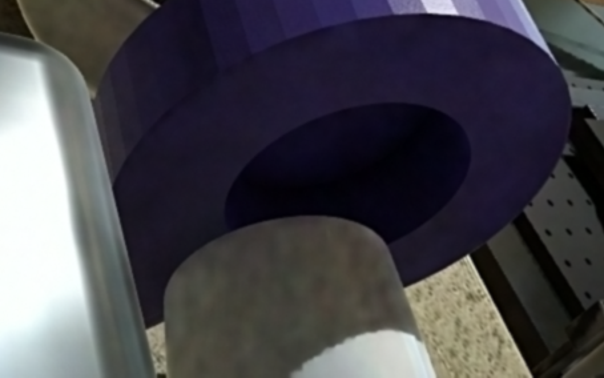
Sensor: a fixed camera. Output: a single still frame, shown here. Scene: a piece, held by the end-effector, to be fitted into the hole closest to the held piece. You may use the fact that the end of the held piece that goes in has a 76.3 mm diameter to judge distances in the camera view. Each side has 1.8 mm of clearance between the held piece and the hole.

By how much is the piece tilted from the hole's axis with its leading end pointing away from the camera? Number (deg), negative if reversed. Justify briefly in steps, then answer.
Leading end at (277, 272)
30 mm back along its center line: (295, 360)
If it were straight, that would be at (301, 356)
The difference has a component of 1.9 px further from the camera
At about 1.52 px/mm, that's 1.9 / 1.52 = 1.2 mm
Its back end leans asin(1.2 / 30) = 2° that way, so its leading end points nearer to the camera
Answer: -2

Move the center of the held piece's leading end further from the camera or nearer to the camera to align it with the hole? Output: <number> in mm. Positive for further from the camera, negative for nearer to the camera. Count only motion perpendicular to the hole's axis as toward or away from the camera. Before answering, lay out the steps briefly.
Leading end at (277, 272), hole at (350, 189)
Gap along the axis ≈ 9.0 mm
Pushed straight in, it lands at (270, 249)
Its miss has a component of 31.6 px further from the camera
Scale that way ≈ 1.72 px/mm
Offset = 31.6 / 1.72 = 18.4 mm
Answer: -18.4

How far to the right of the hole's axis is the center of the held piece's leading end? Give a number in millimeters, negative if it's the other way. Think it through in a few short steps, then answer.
Leading end at (277, 272), hole at (350, 189)
Gap along the axis ≈ 9.0 mm
Pushed straight in, it lands at (270, 249)
Its miss has a component of 94.4 px to the left
Scale that way ≈ 3.17 px/mm
Offset = 94.4 / 3.17 = 29.8 mm
Answer: -29.8

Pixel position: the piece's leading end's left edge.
(170, 301)

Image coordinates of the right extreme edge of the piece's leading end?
(382, 243)

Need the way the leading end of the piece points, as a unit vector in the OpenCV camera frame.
[-0.24, -0.76, 0.61]

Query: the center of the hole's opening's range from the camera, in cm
33.6 cm

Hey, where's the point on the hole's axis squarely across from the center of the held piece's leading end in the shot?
(359, 212)

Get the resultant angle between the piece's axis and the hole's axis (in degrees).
5°
